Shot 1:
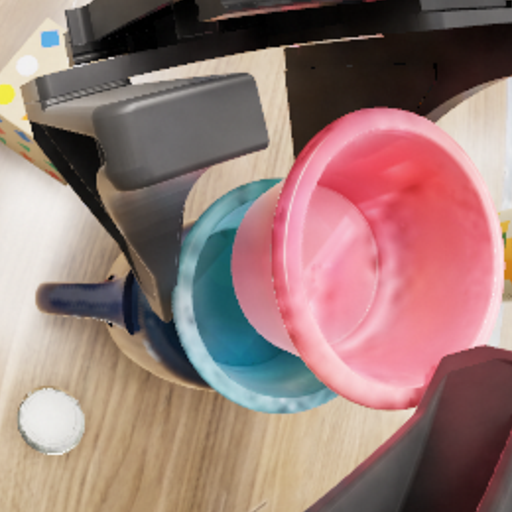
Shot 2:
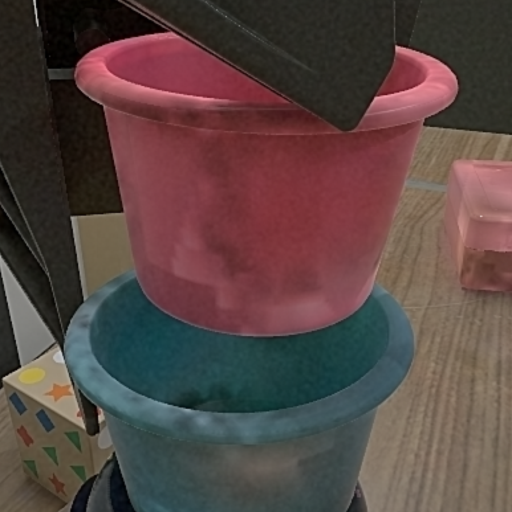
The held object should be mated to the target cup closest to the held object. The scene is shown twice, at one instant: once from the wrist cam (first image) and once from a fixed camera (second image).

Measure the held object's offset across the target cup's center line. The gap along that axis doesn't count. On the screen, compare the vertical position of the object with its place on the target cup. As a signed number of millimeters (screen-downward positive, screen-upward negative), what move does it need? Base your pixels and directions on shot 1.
+8.5 mm
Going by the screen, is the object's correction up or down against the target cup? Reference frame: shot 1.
The correction is down on the screen.
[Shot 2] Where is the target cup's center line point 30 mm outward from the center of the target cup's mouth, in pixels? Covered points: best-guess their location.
(237, 190)
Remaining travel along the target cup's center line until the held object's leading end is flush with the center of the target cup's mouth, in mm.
7.2 mm
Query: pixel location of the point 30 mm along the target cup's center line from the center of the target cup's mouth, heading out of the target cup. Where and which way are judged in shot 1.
(345, 293)
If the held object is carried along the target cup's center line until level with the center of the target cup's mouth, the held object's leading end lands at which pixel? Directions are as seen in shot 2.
(253, 299)
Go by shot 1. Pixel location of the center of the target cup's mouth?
(293, 295)
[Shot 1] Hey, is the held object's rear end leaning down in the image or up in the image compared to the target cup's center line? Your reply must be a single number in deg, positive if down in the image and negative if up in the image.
+1.5
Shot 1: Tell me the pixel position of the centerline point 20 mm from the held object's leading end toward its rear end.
(348, 262)
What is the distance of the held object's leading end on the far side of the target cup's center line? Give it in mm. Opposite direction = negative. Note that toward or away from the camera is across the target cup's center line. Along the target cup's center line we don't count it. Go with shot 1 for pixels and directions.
+3.2
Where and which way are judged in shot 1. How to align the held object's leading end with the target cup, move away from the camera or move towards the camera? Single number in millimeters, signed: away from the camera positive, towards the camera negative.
-3.2
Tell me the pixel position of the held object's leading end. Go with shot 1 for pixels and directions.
(310, 266)
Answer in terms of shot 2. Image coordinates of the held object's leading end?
(254, 272)
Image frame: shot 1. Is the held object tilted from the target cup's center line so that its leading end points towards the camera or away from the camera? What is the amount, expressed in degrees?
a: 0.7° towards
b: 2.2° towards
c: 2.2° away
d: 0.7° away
b
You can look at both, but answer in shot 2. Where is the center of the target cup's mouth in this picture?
(237, 318)
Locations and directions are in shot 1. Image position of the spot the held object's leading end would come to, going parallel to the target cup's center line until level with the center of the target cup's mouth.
(299, 267)
